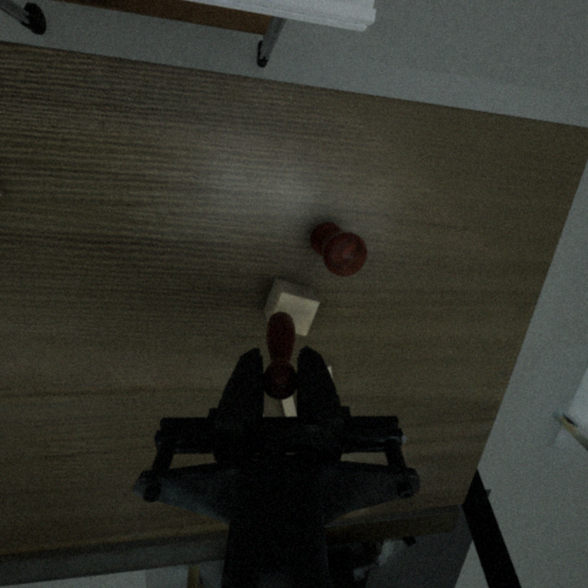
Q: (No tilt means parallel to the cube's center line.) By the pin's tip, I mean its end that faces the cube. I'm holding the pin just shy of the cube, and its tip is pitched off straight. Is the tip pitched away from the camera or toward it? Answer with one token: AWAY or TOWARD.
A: AWAY
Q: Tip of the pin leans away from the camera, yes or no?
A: Yes
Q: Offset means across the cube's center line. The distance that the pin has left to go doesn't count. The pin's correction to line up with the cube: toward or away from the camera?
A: Away
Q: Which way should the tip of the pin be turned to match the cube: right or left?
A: Left
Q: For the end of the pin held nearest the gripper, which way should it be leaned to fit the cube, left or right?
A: right
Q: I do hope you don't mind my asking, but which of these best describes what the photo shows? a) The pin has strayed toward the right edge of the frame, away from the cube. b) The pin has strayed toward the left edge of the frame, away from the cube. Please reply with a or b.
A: b
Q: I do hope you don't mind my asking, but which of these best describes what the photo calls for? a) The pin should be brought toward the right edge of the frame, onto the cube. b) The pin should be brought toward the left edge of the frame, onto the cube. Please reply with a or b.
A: a
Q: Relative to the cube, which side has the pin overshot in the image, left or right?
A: Left
